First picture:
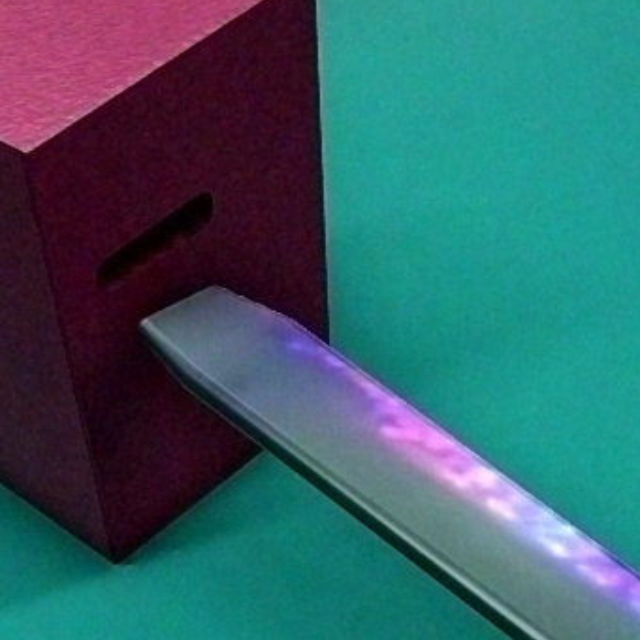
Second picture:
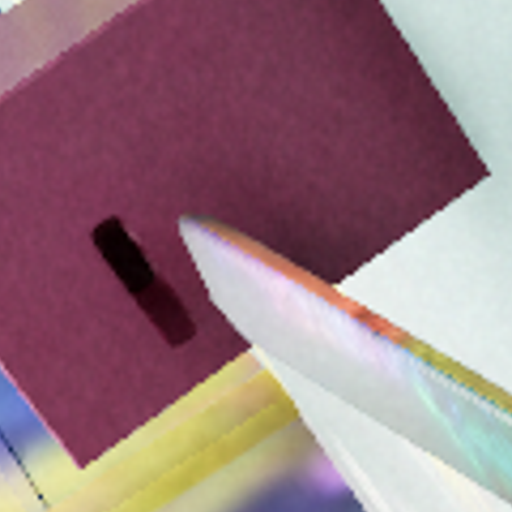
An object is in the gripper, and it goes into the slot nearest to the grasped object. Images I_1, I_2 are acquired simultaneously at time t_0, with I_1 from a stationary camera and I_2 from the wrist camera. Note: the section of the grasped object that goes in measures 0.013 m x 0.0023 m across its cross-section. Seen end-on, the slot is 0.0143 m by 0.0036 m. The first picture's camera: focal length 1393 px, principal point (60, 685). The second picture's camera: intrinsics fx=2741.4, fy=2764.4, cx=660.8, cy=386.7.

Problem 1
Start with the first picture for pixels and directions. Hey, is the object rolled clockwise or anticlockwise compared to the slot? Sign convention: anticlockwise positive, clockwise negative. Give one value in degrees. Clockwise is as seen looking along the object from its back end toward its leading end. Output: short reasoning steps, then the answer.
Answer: Across its leading end, its midline runs from (134, 330) to (221, 288)
Matched to the slot, that would run from (134, 338) to (221, 280)
So it's rolled about 9° clockwise
Answer: -9
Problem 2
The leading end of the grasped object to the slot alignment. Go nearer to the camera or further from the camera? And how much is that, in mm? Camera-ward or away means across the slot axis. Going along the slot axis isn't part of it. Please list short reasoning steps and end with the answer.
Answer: The first picture: leading end at (178, 309), slot at (155, 243)
The second picture: leading end at (204, 260), slot at (145, 282)
Let g be the gap along the axis, d the offset away from the first picture's camera, and s the offset downward in the first picture
s ≈ 4.2 mm
In the first picture it looks 4.5 mm out along the axis: 0.76 g + 0.65 d - 0.01 s = 4.5
In the second picture it looks 1.8 mm out along the axis: 0.31 g - 0.58 d + 0.75 s = 1.8
Solving: g = 2.7 mm, d = 3.8 mm
Answer: nearer, 3.8 mm
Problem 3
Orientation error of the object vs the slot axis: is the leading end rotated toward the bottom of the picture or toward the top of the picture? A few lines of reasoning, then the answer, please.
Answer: Leading end at (178, 309)
30 mm back along its center line: (421, 491)
If it were straight, that would be at (438, 450)
The difference has a component of 45.6 px toward the bottom of the picture
At about 12.87 px/mm, that's 45.6 / 12.87 = 3.5 mm
Its back end leans asin(3.5 / 30) = 7° that way, so its leading end points toward the top of the picture
Answer: up
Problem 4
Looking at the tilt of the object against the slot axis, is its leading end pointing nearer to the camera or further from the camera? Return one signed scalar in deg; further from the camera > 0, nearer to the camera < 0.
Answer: -3
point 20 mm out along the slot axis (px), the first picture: (322, 328)
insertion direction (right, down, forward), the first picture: [-0.64, -0.52, 0.56]
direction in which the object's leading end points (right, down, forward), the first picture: [-0.62, -0.62, 0.48]
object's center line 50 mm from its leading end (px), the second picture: (421, 393)
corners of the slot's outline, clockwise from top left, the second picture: (85, 233), (117, 210), (203, 330), (172, 352)
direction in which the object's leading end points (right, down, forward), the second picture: [-0.48, -0.24, 0.84]
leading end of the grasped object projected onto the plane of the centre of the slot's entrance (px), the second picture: (198, 253)
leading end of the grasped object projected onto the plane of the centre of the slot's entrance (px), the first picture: (157, 298)
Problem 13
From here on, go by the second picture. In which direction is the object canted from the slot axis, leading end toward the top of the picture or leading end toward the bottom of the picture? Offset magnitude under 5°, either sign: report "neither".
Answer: neither
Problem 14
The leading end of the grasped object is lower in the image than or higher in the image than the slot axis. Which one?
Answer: higher
